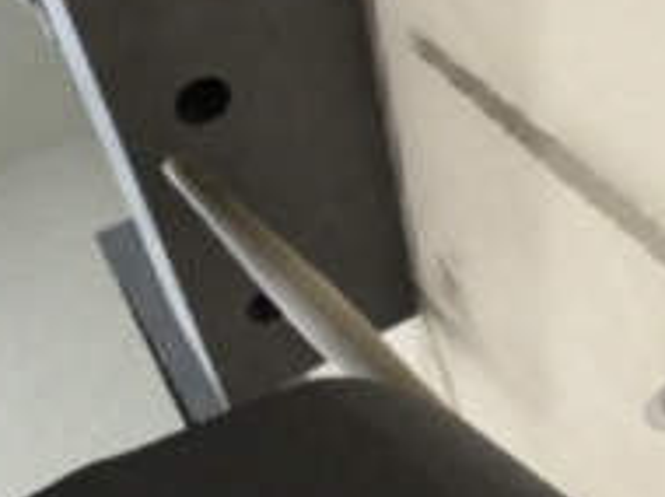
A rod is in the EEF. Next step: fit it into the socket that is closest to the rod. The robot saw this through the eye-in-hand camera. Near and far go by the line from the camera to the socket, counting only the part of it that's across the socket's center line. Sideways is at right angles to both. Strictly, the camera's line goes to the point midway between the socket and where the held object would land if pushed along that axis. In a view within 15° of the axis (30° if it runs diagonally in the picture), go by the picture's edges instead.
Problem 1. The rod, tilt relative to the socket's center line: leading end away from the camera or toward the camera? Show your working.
If it were straight, the rod would be seen about 43° from end-on
It's seen about 39° from end-on
Its back end leans 43 - 39 = 4° toward the camera, so its leading end points away from the camera
So: Away
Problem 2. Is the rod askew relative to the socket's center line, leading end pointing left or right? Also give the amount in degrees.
Left, 7°
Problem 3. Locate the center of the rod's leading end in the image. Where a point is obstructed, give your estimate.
(176, 164)
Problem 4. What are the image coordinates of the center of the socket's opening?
(203, 101)
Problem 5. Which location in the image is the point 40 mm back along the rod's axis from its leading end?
(324, 318)
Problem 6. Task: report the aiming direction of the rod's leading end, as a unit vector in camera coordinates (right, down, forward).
[-0.47, -0.44, 0.77]
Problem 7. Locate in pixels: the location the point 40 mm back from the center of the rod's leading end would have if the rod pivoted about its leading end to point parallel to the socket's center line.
(301, 359)
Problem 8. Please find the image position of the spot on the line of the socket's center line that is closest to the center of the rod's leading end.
(230, 139)
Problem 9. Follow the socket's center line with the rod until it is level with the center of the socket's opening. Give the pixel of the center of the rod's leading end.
(150, 125)
